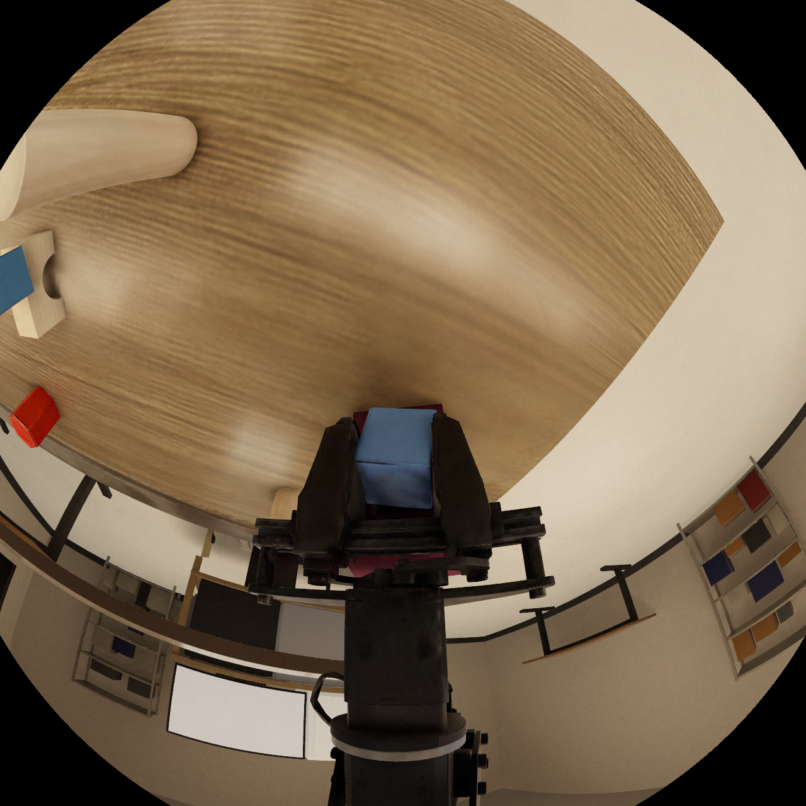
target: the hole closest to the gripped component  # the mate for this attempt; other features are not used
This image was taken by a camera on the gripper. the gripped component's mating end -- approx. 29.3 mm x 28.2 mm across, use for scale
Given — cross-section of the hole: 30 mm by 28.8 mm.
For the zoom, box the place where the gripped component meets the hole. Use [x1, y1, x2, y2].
[340, 390, 480, 530]
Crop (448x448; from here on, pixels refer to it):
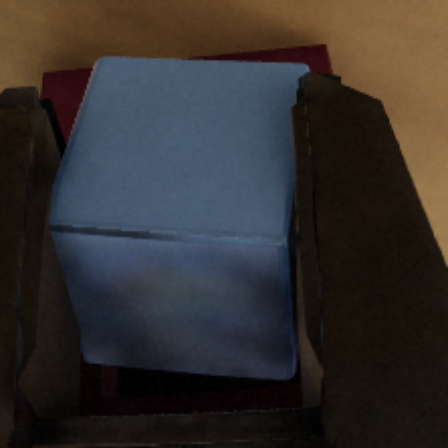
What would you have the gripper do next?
Turn the gripped component 12° counterclockwise, as seen from its back end. Then push it straight in.
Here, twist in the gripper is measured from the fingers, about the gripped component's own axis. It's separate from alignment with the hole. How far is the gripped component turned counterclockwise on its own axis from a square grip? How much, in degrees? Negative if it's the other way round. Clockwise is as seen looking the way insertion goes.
-10
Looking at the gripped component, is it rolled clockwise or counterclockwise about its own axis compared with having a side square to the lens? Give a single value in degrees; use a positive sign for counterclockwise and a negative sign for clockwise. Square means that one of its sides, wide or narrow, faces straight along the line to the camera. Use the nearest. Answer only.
-17
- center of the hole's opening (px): (203, 303)
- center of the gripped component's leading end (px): (204, 287)
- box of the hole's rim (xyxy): [99, 214, 317, 400]
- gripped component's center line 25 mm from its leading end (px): (183, 165)
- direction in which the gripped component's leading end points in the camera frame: [0.10, 0.76, 0.64]
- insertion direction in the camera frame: [0.09, 0.77, 0.63]
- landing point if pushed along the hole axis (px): (206, 302)
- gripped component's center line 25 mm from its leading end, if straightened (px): (185, 163)
